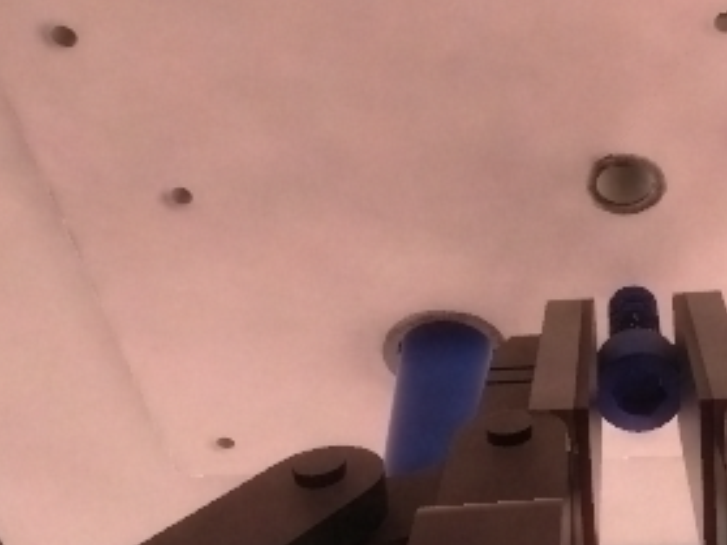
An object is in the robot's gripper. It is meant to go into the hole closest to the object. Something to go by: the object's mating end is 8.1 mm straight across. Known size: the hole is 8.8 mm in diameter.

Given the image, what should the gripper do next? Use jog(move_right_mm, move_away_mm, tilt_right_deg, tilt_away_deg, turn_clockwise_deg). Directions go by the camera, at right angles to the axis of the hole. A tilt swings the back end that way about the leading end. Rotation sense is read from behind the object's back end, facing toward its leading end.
jog(-0.1, -20.3, 0, 21, 0)

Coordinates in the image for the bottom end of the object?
[632, 307]

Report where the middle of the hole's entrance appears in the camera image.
[624, 184]

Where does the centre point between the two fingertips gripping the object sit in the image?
[639, 378]

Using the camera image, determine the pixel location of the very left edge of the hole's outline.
[596, 186]

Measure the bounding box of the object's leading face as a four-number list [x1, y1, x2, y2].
[607, 284, 657, 329]

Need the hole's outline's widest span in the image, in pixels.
56 px

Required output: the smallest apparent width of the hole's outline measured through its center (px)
43 px

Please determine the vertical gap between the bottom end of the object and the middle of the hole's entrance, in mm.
6.9 mm

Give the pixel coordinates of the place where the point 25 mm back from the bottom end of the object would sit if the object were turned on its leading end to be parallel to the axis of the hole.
[639, 433]

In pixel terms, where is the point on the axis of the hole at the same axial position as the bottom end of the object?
[626, 214]

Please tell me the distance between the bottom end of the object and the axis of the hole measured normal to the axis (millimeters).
20.3 mm
